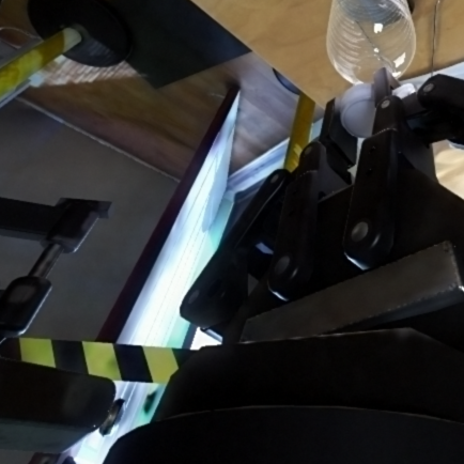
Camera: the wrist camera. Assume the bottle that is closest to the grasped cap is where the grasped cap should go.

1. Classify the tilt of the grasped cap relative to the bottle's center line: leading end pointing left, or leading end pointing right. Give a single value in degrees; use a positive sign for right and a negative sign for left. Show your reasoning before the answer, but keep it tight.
Leading end at (366, 105)
10 mm back along its center line: (367, 117)
If it were straight, that would be at (366, 118)
The difference has a component of 0.6 px right
At about 1.98 px/mm, that's 0.6 / 1.98 = 0.3 mm
Its tail end leans asin(0.3 / 10) = 2° that way, so its leading end points left
Answer: -2

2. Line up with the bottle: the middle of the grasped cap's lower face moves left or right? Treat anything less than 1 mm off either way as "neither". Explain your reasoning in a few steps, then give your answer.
Leading end at (366, 105), bottle at (372, 74)
Gap along the axis ≈ 28.3 mm
Pushed straight on, it lands at (365, 74)
Its miss has a component of 7.0 px left
Scale that way ≈ 1.66 px/mm
Offset = 7.0 / 1.66 = 4.2 mm
Answer: Right

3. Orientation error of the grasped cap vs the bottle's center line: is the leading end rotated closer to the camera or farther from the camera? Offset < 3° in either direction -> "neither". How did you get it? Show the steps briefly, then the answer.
Leading end at (366, 105)
10 mm back along its center line: (367, 117)
If it were straight, that would be at (366, 118)
The difference has a component of 1.7 px closer to the camera
At about 1.43 px/mm, that's 1.7 / 1.43 = 1.2 mm
Its tail end leans asin(1.2 / 10) = 7° that way, so its leading end points farther from the camera
Answer: Farther
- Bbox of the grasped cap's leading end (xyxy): [339, 82, 392, 126]
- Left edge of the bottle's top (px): (349, 75)
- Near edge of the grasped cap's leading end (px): (365, 82)
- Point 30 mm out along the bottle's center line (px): (374, 108)
